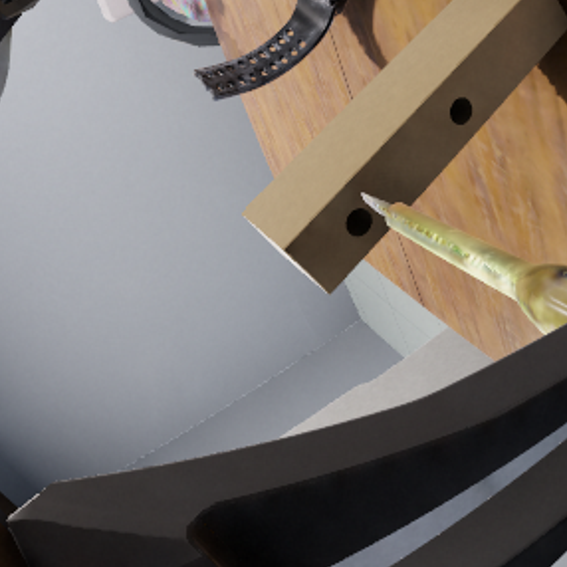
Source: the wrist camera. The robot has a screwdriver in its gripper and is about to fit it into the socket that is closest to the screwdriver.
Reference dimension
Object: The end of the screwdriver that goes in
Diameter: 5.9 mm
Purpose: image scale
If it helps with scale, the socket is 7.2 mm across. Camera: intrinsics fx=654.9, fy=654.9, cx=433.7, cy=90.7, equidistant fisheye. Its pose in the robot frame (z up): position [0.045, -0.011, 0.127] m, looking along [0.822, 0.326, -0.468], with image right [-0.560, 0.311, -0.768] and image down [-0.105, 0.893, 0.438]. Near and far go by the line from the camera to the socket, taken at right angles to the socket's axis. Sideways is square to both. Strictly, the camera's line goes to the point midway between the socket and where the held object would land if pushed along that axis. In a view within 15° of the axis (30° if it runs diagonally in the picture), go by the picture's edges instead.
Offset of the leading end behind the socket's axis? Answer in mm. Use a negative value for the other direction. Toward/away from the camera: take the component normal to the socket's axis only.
-4.2

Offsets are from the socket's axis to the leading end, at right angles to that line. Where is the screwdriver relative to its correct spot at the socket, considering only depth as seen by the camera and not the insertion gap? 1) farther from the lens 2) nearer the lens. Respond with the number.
2

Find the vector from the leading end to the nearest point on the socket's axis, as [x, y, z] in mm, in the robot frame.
[0.0, 6.7, 2.5]

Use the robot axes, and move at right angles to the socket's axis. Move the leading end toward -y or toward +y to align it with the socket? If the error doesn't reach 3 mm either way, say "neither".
+y

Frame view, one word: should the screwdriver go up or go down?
down

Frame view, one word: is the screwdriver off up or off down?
up

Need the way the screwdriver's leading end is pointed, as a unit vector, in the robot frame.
[1.00, 0.00, -0.02]

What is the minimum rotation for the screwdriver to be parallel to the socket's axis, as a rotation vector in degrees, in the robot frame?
[0, -1, 0]

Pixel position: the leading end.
(364,197)

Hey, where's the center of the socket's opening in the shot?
(359,222)

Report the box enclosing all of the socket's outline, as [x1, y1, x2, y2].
[345, 208, 372, 236]

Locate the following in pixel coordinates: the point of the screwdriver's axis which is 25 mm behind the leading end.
(421,228)

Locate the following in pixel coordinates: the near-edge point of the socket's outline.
(347,216)

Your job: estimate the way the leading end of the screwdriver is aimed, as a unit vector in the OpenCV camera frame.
[-0.55, -0.11, 0.83]

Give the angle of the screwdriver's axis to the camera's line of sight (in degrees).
31.6

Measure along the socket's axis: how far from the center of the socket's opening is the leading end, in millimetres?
3.2 mm

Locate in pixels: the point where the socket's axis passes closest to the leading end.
(365,226)

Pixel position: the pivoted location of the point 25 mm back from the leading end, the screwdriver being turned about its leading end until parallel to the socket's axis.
(422,227)

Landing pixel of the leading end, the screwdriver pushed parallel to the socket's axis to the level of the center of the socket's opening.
(357,194)

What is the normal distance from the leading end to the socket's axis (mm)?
7.1
